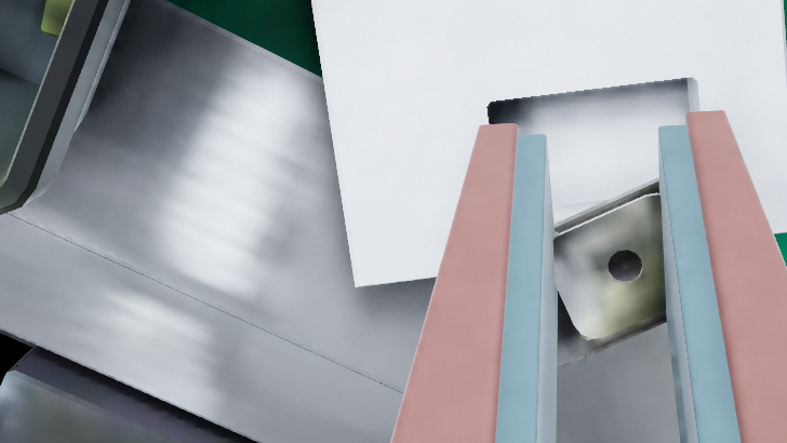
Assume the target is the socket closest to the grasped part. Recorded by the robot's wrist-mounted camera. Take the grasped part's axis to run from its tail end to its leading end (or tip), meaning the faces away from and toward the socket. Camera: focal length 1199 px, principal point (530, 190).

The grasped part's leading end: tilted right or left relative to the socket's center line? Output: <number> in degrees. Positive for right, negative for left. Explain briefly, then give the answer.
Leading end at (620, 264)
10 mm back along its center line: (621, 278)
If it were straight, that would be at (632, 288)
The difference has a component of 10.4 px left
At about 8.93 px/mm, that's 10.4 / 8.93 = 1.2 mm
Its tail end leans asin(1.2 / 10) = 7° that way, so its leading end points right
Final answer: 7
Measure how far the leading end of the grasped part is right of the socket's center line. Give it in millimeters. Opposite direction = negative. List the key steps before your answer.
Leading end at (620, 264), socket at (598, 152)
Gap along the axis ≈ 22.5 mm
Pushed straight in, it lands at (599, 220)
Its miss has a component of 1.3 px right
Scale that way ≈ 7.26 px/mm
Offset = 1.3 / 7.26 = 0.2 mm
Final answer: 0.2
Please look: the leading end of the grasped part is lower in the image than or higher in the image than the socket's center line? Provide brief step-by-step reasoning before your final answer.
Leading end at (620, 264), socket at (598, 152)
Gap along the axis ≈ 22.5 mm
Pushed straight in, it lands at (599, 220)
Its miss has a component of 68.6 px down in the image
Scale that way ≈ 7.14 px/mm
Offset = 68.6 / 7.14 = 9.6 mm
Final answer: Lower
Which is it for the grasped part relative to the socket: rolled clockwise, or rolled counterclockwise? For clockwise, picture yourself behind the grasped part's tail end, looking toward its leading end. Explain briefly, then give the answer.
Across its leading end, its midline runs from (519, 309) to (723, 218)
Matched to the socket, that would run from (509, 275) to (732, 252)
So it's rolled about 18° counterclockwise
Final answer: Counterclockwise
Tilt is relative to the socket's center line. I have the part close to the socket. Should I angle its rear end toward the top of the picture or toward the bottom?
Bottom
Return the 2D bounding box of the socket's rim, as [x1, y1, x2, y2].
[486, 76, 707, 226]
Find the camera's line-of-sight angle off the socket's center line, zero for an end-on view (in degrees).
12°
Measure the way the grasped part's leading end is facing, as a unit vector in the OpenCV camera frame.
[0.06, -0.09, 0.99]
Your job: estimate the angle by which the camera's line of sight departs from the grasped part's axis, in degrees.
9°
